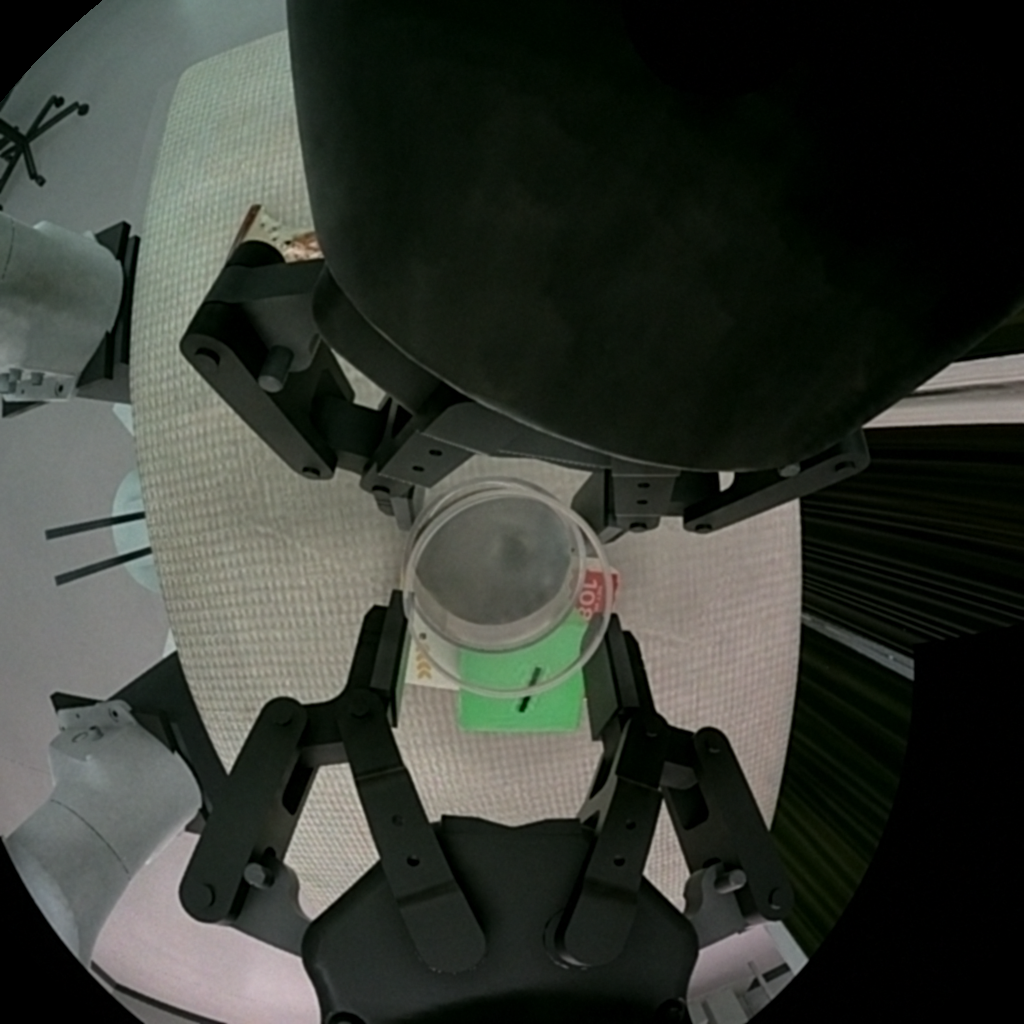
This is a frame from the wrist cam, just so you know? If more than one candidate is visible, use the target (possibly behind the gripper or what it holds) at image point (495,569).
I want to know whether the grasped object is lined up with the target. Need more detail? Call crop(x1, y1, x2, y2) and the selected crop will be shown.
crop(320, 430, 670, 780)
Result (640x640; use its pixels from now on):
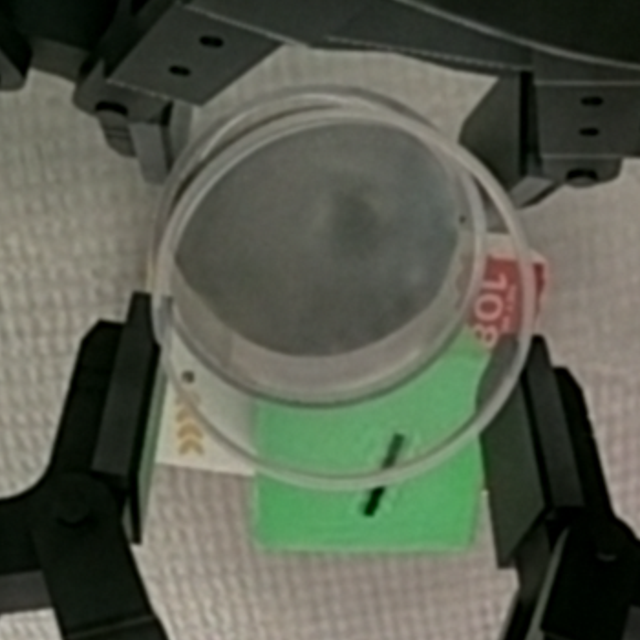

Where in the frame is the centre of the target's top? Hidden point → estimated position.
(321, 255)

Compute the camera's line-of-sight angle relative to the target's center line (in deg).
14.0°

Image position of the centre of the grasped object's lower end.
(345, 299)

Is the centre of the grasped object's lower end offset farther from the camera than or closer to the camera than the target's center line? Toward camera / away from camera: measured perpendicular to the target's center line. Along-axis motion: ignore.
Farther

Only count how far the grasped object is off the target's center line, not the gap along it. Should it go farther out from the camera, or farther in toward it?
Farther in toward the camera, 7 mm.

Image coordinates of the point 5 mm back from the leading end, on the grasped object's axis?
(349, 303)

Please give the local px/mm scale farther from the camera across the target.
5.6

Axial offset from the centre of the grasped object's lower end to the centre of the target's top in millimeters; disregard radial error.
Unclear from nearly end-on: probably 3 to 18 mm. A look from the side would settle it.

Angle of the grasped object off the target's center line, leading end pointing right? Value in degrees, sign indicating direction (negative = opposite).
-5.5

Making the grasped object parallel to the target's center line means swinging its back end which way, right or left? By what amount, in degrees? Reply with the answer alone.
Left, 5.5°

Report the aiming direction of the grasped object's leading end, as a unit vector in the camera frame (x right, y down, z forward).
[-0.15, 0.07, 0.99]

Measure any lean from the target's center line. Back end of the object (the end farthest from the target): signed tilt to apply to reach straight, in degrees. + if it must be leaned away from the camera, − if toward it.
8.7°

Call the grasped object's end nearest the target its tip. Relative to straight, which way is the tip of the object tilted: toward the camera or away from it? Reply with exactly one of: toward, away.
away

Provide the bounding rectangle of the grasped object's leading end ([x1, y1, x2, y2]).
[152, 108, 525, 480]

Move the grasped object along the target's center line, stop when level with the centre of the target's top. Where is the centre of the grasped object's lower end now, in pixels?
(341, 287)
